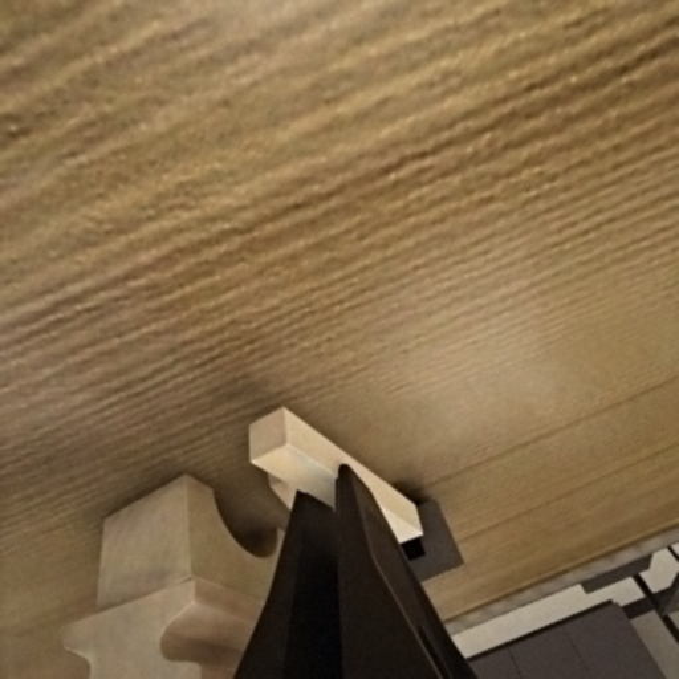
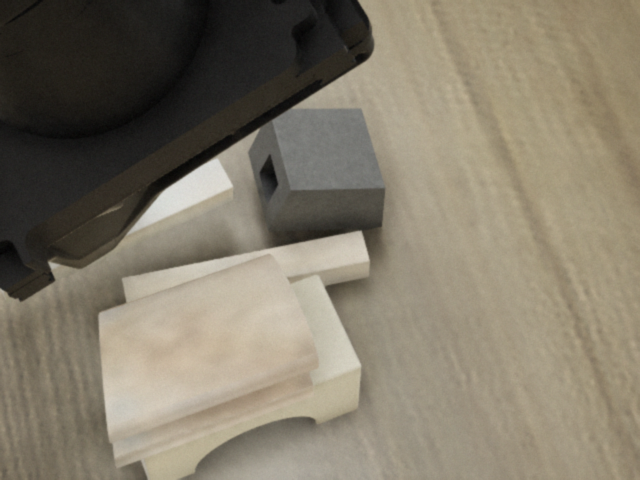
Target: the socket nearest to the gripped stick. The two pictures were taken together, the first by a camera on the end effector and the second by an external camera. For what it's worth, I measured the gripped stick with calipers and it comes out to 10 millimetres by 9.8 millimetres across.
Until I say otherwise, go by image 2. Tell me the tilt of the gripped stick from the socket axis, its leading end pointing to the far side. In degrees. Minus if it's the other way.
-8
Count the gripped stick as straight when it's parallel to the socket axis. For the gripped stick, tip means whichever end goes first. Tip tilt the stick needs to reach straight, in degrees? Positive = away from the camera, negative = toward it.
+8°
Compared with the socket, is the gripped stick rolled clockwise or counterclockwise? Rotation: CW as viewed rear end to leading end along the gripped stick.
Clockwise
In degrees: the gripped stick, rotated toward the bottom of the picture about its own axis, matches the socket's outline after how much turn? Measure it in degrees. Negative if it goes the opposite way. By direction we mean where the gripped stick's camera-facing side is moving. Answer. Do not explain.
-5
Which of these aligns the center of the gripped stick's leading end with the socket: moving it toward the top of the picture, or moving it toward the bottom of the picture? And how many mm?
0.2 mm down
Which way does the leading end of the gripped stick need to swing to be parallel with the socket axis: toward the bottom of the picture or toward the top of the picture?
Down
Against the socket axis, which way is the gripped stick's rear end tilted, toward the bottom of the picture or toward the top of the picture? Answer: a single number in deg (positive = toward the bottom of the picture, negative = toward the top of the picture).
+23
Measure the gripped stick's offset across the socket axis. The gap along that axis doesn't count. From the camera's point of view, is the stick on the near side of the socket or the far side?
The far side.
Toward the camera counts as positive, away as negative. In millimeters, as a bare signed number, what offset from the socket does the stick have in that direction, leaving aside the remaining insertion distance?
-5.5
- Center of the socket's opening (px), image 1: (404, 544)
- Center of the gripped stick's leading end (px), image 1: (405, 524)
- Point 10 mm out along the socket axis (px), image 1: (401, 543)
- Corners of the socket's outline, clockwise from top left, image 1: (383, 534), (412, 522), (426, 554), (395, 567)
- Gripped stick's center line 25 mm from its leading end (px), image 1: (366, 499)
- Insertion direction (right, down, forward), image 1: [0.19, 0.40, 0.89]
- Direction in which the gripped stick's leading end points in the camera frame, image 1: [0.52, 0.54, 0.67]
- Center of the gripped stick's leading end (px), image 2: (225, 179)
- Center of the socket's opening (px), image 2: (268, 178)
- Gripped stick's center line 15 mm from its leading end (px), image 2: (177, 200)
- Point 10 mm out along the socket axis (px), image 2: (235, 179)
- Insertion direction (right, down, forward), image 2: [0.92, -0.04, 0.40]
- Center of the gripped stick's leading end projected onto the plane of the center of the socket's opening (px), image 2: (261, 178)
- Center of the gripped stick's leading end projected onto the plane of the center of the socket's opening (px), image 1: (407, 526)
